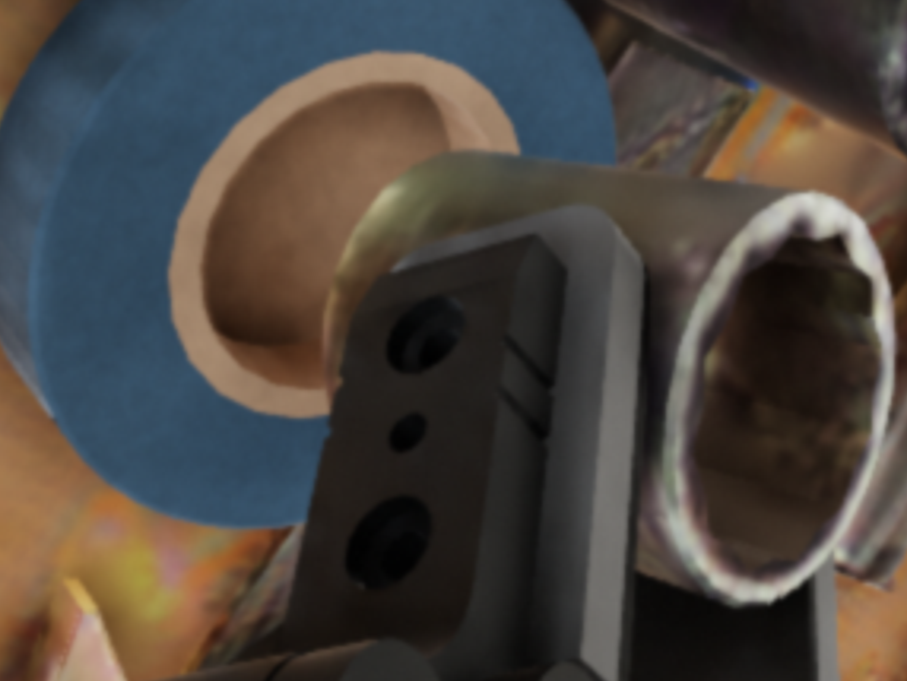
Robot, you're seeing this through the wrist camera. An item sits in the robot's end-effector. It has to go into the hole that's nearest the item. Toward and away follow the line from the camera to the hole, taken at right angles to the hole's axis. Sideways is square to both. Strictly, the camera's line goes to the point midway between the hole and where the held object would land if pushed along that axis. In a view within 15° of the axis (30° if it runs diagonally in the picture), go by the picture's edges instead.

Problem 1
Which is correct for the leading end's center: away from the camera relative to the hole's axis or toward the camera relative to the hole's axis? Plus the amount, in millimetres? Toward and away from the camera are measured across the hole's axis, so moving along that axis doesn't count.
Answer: 1 mm toward
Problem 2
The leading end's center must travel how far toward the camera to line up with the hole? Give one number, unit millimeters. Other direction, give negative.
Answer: -1
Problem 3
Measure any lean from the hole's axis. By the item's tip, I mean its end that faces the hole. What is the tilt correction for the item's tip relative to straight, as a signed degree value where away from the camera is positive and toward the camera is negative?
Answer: +2.4°
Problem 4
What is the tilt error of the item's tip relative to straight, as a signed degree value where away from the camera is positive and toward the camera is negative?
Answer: -2.4°
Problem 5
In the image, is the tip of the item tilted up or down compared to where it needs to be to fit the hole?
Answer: down
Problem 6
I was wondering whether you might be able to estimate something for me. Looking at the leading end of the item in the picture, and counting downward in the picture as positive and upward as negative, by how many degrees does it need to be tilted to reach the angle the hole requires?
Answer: -17.8°
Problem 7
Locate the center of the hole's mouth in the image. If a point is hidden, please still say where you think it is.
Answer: [359, 237]
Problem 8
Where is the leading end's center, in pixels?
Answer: [450, 313]
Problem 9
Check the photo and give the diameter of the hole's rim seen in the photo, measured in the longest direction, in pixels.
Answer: 342
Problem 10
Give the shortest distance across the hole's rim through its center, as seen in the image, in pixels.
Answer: 261
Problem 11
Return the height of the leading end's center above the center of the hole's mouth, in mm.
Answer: 19
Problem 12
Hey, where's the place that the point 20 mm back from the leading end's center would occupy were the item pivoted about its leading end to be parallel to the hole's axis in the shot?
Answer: [566, 408]
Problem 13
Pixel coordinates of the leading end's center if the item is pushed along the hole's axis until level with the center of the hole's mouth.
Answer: [355, 236]
